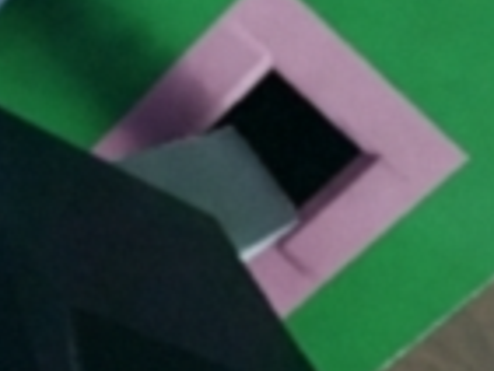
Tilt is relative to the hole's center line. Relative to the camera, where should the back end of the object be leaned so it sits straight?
Away from the camera

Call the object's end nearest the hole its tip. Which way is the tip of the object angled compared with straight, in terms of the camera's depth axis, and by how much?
Away from the camera, 11°

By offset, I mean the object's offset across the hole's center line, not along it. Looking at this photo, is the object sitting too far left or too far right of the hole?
It's sitting too far left.

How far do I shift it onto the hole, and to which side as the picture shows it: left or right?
1.8 mm to the right

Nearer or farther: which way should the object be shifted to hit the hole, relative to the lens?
Nearer

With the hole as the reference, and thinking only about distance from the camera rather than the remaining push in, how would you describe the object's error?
Further from the camera than the target

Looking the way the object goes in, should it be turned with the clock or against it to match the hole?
Against it

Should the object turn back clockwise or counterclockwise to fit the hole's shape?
counterclockwise

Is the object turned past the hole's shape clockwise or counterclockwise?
clockwise

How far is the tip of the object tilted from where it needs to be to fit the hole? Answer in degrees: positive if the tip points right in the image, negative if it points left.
+15°

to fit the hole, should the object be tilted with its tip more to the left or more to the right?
left
